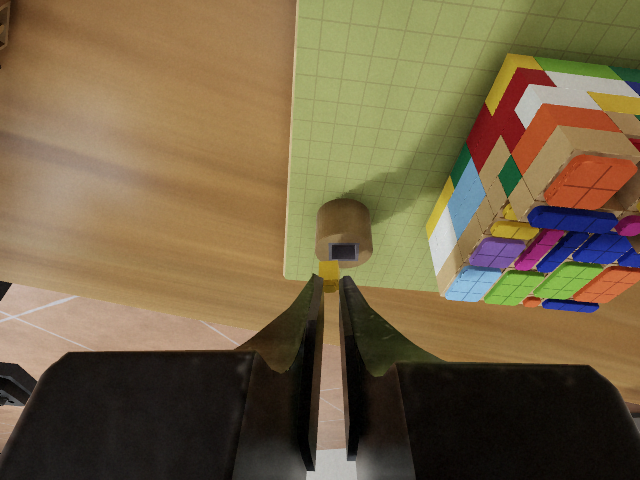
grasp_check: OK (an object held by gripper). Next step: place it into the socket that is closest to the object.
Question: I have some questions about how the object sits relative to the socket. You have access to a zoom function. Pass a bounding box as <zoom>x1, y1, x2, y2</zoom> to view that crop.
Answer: <zoom>290, 210, 390, 310</zoom>
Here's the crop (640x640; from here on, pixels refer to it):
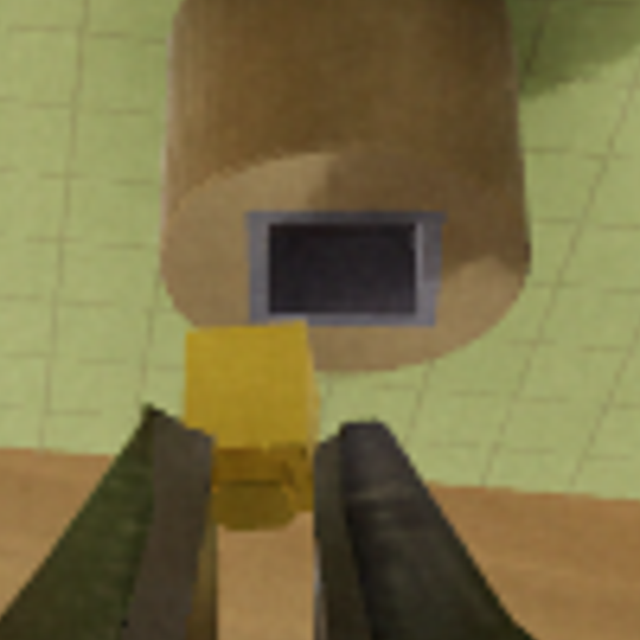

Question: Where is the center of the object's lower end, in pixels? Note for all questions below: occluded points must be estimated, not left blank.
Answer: (252, 361)

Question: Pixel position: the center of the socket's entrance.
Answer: (343, 270)

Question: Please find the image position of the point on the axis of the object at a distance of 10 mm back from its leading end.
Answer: (251, 489)

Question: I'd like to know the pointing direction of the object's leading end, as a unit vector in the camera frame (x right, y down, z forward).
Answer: [0.02, -0.76, 0.65]

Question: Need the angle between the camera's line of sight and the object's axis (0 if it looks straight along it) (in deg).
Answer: 54

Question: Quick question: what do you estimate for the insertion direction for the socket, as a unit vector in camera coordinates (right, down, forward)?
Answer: [0.03, -0.77, 0.63]

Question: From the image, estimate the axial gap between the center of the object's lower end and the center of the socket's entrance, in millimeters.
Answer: 6.1

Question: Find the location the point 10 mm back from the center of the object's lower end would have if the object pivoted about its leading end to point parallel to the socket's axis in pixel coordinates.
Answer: (250, 491)

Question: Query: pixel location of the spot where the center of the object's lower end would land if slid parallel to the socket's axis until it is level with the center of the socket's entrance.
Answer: (253, 288)

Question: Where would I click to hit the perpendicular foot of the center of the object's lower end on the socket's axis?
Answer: (344, 343)

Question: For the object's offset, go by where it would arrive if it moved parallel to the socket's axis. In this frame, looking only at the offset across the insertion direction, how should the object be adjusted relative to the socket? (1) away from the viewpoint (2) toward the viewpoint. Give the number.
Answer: 2

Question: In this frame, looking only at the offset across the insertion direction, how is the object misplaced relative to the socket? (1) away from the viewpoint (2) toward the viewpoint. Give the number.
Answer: 1

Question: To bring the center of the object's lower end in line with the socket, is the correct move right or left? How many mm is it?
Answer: 6.0 mm right

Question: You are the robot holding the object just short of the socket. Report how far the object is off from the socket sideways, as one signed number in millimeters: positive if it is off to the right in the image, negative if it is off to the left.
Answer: -6.0 mm
